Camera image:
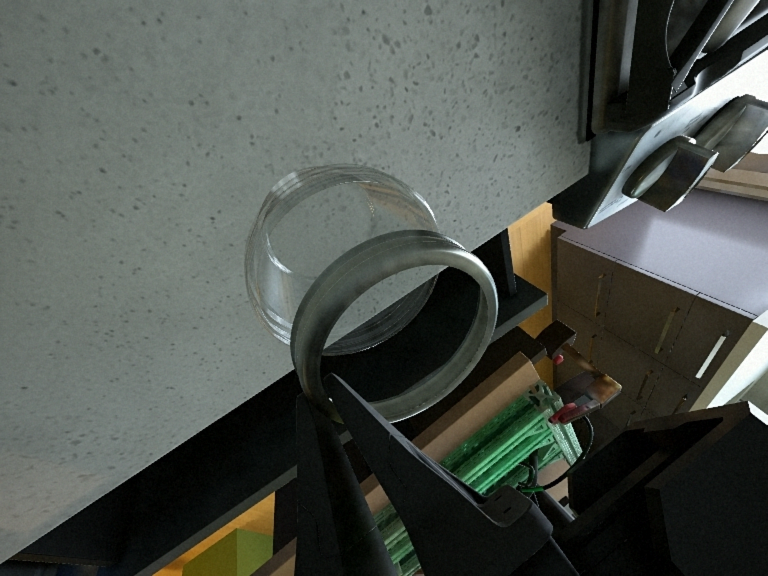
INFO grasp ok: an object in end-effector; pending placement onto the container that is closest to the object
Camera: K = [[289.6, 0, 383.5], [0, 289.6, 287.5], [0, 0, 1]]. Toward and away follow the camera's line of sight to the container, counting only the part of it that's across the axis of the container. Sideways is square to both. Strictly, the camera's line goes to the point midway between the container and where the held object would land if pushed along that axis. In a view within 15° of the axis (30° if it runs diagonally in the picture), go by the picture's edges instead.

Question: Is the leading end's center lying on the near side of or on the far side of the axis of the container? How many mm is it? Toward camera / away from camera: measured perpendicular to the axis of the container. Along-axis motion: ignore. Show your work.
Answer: Leading end at (396,328), container at (358,279)
Gap along the axis ≈ 10.8 mm
Pushed straight on, it lands at (386,314)
Its miss has a component of 44.4 px to the far side
Scale that way ≈ 1.74 px/mm
Offset = 44.4 / 1.74 = 25.5 mm
So: far side, 25.5 mm

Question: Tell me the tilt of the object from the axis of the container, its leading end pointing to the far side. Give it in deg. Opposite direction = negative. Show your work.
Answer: Leading end at (396,328)
10 mm back along its center line: (406,342)
If it were straight, that would be at (406,343)
The difference has a component of 0.6 px to the near side
At about 1.56 px/mm, that's 0.6 / 1.56 = 0.4 mm
Its tail end leans asin(0.4 / 10) = 2° that way, so its leading end points to the far side
So: 2

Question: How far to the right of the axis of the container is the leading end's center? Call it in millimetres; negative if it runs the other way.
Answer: 1.1
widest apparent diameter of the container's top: 205 px
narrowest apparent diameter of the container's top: 171 px
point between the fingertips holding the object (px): (317,387)
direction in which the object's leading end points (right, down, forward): [-0.40, -0.46, 0.79]
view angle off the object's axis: 45 degrees
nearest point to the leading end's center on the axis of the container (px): (367,293)
